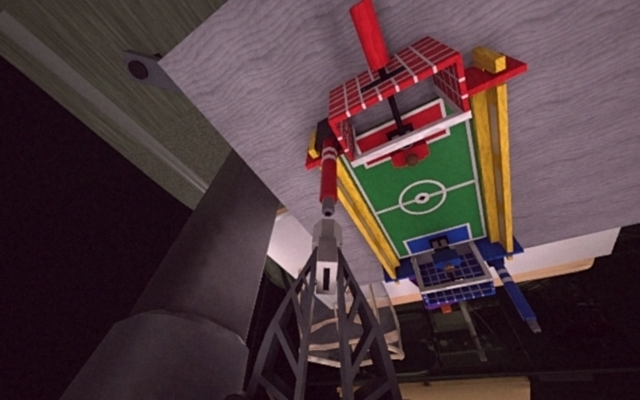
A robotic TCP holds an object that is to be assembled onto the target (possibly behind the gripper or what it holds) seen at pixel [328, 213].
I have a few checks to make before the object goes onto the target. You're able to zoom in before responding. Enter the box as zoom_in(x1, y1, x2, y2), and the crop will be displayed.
zoom_in(260, 170, 380, 290)
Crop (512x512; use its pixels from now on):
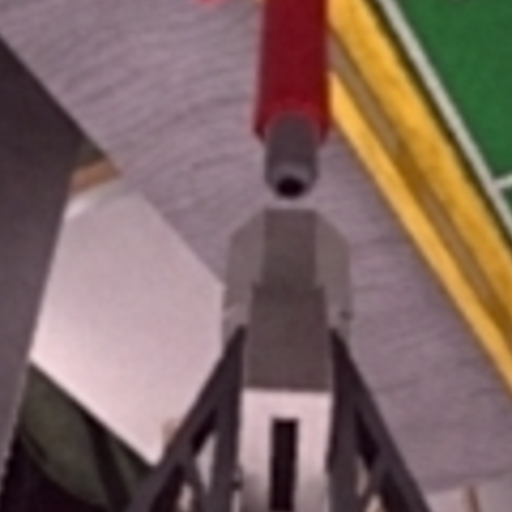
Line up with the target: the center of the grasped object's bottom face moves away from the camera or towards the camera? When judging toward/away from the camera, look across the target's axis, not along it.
away
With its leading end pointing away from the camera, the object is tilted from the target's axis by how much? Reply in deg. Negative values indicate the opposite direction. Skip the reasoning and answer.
14
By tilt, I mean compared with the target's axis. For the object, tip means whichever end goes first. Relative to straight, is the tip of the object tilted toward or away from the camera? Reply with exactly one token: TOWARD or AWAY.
AWAY
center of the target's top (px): (291, 187)
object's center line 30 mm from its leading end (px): (284, 412)
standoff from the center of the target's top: 16.7 mm
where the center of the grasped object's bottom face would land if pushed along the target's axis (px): (290, 170)
